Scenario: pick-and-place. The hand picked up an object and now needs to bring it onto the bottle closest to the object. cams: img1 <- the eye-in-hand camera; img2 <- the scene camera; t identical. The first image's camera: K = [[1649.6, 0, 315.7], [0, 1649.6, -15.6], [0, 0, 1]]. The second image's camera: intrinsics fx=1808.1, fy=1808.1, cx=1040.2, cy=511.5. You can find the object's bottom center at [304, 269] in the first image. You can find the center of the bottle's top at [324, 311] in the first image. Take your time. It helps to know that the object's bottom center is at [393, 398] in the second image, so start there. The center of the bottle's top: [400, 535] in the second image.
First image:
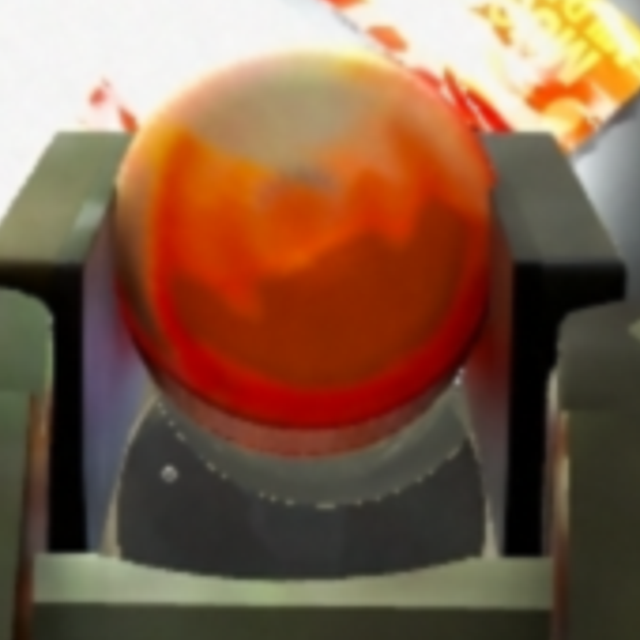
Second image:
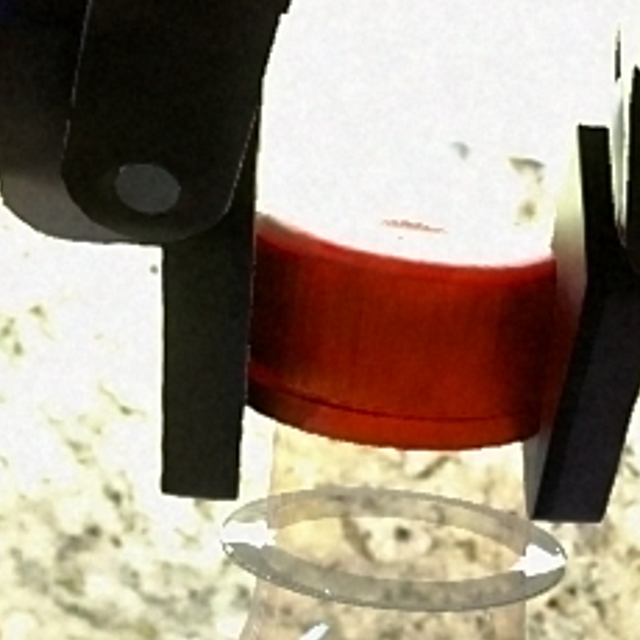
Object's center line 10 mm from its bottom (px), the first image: [305, 243]
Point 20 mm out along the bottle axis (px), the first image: [330, 253]
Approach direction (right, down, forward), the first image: [-0.02, 0.41, 0.91]
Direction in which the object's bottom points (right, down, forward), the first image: [-0.02, 0.36, 0.93]
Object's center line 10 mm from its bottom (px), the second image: [405, 301]
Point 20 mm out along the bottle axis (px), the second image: [421, 343]
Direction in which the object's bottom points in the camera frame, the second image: [-0.22, 0.92, 0.31]
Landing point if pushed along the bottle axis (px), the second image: [379, 533]
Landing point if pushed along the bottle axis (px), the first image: [302, 309]
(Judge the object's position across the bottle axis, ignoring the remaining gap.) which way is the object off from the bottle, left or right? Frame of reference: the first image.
left
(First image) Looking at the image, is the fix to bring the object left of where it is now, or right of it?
The fix is to bring it right.
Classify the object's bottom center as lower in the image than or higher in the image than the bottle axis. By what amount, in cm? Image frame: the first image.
Higher, 0.02 cm
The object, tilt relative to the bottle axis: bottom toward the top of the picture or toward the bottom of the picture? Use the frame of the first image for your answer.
Up
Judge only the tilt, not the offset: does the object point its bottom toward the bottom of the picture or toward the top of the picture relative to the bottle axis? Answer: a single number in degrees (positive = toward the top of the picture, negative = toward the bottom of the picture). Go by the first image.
3
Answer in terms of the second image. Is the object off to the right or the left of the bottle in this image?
The left
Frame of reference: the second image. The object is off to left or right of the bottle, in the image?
Left
